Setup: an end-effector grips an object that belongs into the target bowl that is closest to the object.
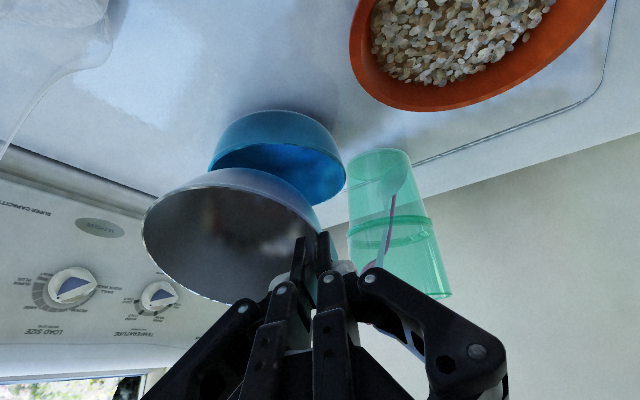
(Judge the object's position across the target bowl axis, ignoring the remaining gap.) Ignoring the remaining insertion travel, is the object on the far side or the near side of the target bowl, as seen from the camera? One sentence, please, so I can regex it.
It is on the near side.
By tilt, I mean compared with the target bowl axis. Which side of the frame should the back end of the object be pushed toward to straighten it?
Right
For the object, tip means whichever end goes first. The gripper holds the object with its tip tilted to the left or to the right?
The tip is tilted to the right.
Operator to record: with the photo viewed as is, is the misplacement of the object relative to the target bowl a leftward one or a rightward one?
Leftward
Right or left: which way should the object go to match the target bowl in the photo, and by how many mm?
Right, 17 mm
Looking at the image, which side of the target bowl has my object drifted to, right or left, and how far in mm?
Left, 17 mm
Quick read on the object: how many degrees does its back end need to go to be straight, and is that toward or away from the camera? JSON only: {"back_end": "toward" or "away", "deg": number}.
{"back_end": "away", "deg": 23}
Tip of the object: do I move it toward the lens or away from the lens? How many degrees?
Toward the lens, 23°
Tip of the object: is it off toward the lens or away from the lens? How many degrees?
Away from the lens, 23°
